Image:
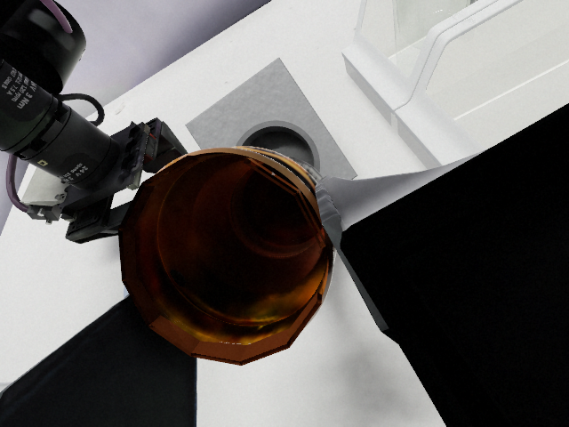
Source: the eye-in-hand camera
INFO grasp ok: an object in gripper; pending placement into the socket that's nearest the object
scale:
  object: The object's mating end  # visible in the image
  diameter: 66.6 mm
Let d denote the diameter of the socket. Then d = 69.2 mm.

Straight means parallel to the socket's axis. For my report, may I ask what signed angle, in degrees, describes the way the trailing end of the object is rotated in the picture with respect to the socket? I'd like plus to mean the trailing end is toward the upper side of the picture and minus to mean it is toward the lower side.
-8°

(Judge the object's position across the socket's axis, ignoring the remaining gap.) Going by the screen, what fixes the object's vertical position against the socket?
Bring it higher
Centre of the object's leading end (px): [286, 201]
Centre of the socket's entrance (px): [274, 165]
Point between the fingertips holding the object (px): [234, 220]
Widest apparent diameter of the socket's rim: 79 px
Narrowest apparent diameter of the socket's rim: 78 px
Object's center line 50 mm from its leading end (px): [274, 212]
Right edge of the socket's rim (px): [314, 165]
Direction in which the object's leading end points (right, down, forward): [0.15, -0.17, 0.98]
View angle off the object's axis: 11°
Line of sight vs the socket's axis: 10°
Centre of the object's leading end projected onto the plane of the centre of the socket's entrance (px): [289, 202]
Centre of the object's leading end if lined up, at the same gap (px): [269, 160]
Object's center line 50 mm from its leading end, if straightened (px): [279, 201]
